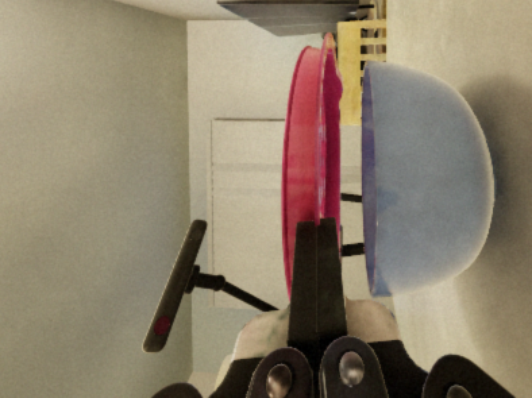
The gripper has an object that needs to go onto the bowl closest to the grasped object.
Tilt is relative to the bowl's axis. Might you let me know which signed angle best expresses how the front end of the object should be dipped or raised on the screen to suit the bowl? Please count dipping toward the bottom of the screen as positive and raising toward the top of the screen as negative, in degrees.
+2°

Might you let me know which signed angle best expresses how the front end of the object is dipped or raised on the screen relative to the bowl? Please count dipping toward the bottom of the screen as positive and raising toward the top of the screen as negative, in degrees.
-2°

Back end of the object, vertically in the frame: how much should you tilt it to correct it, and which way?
2°, up
